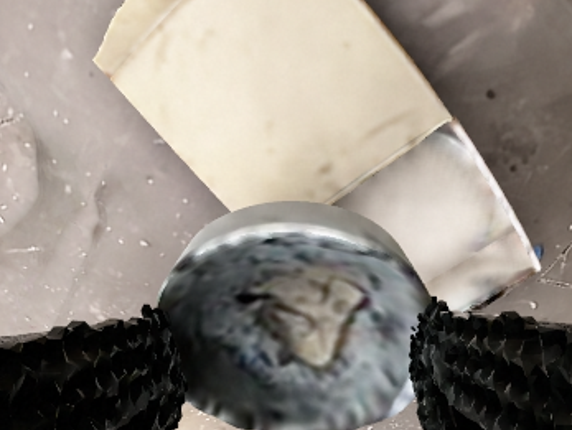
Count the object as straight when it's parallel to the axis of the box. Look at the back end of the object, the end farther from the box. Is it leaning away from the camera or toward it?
Toward it
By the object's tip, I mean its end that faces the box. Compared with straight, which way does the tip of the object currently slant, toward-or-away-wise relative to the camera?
Away from the camera
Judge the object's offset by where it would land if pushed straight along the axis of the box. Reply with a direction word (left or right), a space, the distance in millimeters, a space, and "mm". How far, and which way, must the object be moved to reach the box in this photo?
right 26.7 mm
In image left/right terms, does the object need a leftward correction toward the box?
No
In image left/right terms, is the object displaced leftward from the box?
Yes
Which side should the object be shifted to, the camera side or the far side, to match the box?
The far side, 12.8 mm.
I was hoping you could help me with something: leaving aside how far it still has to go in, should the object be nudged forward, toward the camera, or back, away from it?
back
